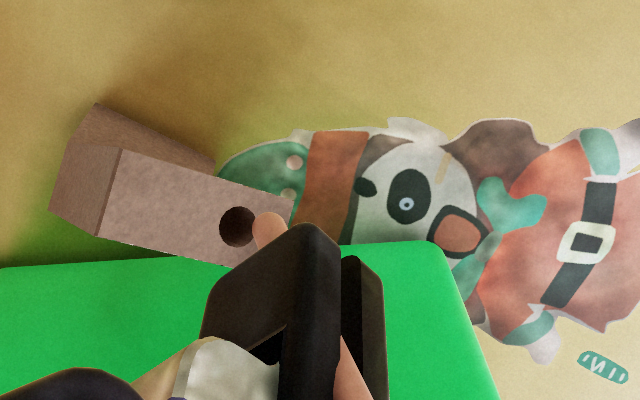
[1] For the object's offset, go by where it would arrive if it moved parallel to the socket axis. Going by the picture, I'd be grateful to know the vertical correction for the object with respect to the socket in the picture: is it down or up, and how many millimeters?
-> Down, 1.9 mm
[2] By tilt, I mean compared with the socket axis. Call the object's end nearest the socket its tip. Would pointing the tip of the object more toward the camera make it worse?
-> No
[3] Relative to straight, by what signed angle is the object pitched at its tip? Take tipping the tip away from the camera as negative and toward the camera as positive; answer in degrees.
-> -10°
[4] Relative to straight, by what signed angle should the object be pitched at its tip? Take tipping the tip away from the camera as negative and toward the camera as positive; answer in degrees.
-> +10°
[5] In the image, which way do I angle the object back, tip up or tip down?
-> Tip down
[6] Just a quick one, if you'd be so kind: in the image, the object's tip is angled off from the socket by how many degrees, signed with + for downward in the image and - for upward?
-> -20°
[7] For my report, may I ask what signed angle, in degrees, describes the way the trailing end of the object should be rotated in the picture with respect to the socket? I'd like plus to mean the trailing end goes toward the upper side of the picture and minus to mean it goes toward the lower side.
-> +20°
